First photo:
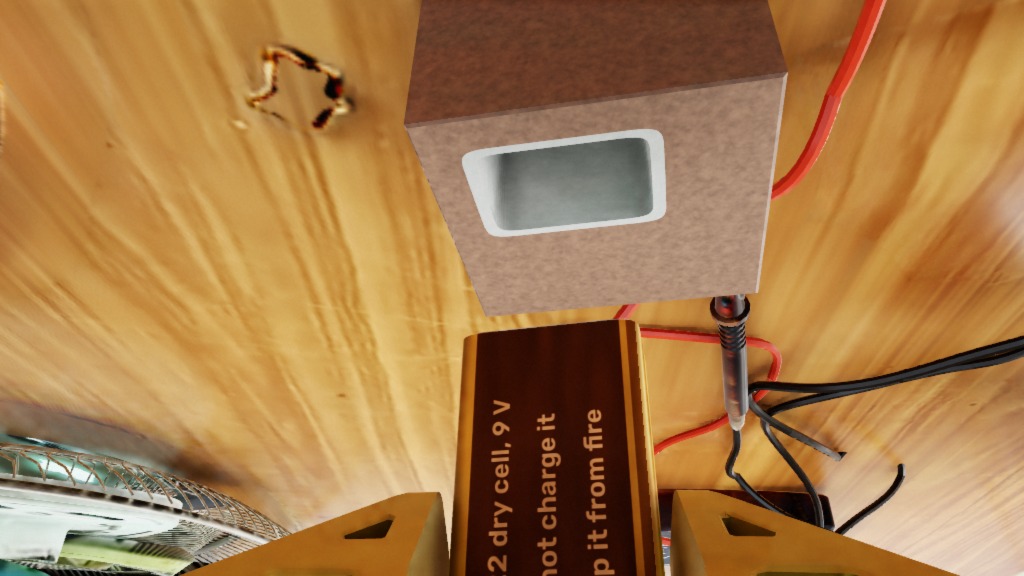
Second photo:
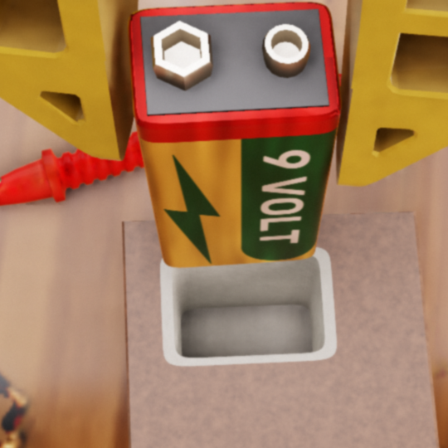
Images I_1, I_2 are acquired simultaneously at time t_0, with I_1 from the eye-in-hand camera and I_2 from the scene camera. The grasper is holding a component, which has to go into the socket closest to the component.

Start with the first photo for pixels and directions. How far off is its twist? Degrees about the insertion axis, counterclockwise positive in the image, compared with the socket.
+1.9

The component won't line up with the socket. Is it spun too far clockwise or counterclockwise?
It's spun 1.9° too far counterclockwise.

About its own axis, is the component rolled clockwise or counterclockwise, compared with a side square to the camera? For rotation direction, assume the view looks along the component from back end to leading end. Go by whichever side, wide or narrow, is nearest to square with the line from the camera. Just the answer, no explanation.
Counterclockwise

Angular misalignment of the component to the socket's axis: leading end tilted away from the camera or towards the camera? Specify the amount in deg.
0.6 deg towards

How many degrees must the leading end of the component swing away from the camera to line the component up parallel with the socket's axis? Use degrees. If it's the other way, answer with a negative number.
+0.6

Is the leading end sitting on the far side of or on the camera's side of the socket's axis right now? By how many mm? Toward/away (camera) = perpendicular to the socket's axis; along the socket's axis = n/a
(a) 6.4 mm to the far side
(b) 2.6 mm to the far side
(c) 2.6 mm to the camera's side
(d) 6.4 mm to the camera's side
c

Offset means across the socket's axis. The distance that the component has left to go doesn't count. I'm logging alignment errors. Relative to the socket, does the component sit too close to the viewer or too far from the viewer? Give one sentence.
It sits too close to the viewer.

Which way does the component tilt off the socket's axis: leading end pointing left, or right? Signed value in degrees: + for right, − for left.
-0.1

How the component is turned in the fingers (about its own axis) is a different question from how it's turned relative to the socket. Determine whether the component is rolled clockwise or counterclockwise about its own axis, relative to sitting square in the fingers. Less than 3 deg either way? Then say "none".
Counterclockwise

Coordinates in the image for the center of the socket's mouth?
x=567, y=187

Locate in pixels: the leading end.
x=556, y=350

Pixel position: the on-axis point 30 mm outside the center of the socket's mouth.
x=571, y=339

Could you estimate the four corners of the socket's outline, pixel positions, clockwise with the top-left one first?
x=472, y=157, x=649, y=134, x=654, y=215, x=498, y=232

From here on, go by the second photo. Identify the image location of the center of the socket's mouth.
x=248, y=305

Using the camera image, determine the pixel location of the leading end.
x=236, y=219

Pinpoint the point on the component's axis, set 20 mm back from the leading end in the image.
x=235, y=161

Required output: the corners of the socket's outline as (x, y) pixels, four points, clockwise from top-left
x=171, y=258, x=318, y=253, x=326, y=352, x=175, y=359

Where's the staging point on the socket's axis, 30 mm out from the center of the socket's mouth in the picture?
x=249, y=243

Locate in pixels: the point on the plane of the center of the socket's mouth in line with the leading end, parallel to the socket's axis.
x=237, y=291

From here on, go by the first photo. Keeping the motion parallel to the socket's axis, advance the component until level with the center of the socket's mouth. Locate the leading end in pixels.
x=554, y=177
